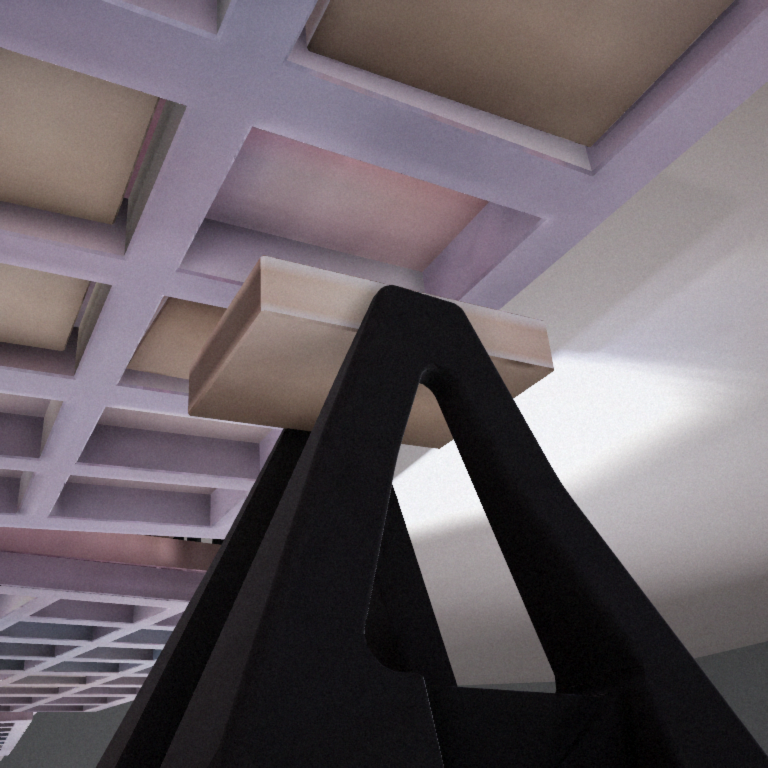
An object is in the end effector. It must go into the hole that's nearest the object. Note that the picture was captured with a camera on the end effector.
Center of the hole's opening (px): (357,244)
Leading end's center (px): (364,343)
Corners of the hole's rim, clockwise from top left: (251,126), (544,217), (429,325), (176,270)
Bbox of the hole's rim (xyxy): [176, 126, 544, 325]
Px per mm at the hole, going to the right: 5.4
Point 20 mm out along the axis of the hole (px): (365,337)
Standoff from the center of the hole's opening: 20.1 mm
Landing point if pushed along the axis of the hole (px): (356,251)
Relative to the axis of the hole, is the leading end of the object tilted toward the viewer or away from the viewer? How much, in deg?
1° toward
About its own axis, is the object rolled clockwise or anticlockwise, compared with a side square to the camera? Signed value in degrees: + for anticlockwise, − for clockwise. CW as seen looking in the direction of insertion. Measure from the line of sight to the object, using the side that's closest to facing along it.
-29
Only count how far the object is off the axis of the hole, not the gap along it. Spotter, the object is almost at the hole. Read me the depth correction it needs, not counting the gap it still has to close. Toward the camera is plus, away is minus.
+2.0 mm
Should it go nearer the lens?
Yes
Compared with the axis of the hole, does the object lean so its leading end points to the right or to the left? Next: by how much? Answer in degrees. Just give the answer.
1° right
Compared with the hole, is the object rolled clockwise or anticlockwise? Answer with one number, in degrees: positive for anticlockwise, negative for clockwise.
+1
